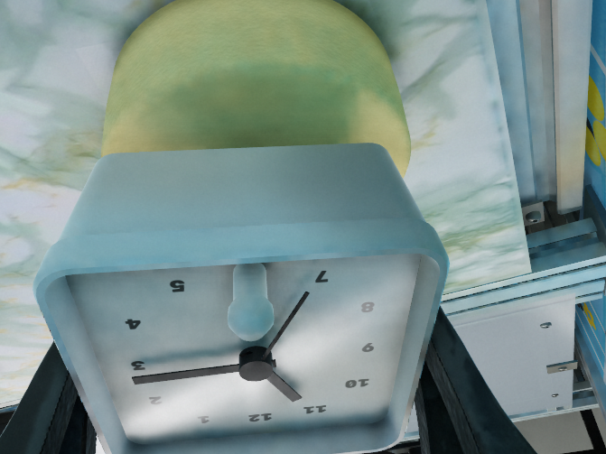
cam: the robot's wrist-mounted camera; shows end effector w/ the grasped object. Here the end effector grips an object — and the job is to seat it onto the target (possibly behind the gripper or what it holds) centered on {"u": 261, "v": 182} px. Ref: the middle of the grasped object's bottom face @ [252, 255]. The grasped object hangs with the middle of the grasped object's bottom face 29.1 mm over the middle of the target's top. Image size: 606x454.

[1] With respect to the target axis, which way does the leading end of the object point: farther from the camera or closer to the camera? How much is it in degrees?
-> farther, 19°
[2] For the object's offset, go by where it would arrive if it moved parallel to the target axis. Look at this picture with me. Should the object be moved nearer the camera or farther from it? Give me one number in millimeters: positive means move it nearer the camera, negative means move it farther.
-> -3.4 mm
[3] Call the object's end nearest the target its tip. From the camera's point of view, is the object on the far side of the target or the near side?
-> The near side
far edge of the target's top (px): [264, 252]
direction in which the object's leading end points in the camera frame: [-0.11, -0.61, 0.79]
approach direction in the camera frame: [-0.10, -0.83, 0.54]
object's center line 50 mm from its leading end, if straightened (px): [259, 435]
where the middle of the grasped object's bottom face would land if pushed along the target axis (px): [248, 176]
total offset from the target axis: 5.4 mm
